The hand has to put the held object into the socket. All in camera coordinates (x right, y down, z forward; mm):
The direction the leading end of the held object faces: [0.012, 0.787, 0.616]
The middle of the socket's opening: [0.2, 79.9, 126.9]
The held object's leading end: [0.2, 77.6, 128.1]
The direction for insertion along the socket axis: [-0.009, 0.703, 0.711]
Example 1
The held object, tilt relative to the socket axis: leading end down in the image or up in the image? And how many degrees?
7° down
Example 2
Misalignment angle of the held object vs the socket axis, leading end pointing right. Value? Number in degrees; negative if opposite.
1
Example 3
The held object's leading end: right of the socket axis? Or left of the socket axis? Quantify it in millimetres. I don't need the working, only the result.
0.1 mm right
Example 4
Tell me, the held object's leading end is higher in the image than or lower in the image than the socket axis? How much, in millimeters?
2.4 mm higher
